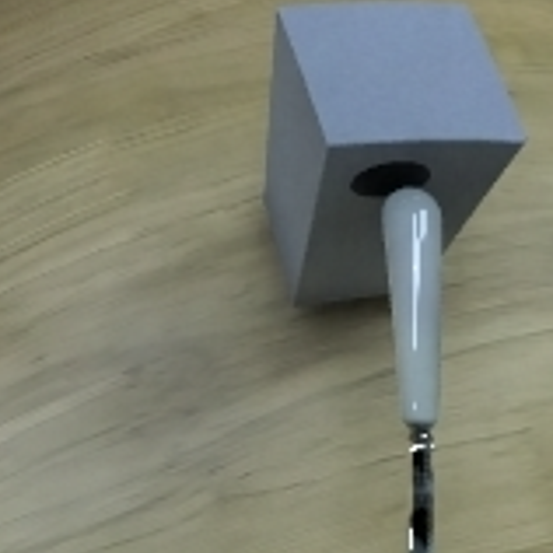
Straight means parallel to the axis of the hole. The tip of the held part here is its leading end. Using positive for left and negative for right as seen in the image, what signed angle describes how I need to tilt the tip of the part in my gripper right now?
11°
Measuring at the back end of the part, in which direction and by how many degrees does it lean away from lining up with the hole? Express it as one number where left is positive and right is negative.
+11°
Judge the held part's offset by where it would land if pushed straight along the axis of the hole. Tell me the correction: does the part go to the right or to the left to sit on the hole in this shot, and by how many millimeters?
To the left, 3.6 millimeters
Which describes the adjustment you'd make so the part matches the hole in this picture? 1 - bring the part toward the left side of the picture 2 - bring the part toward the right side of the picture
1
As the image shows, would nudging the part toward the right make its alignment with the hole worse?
Yes
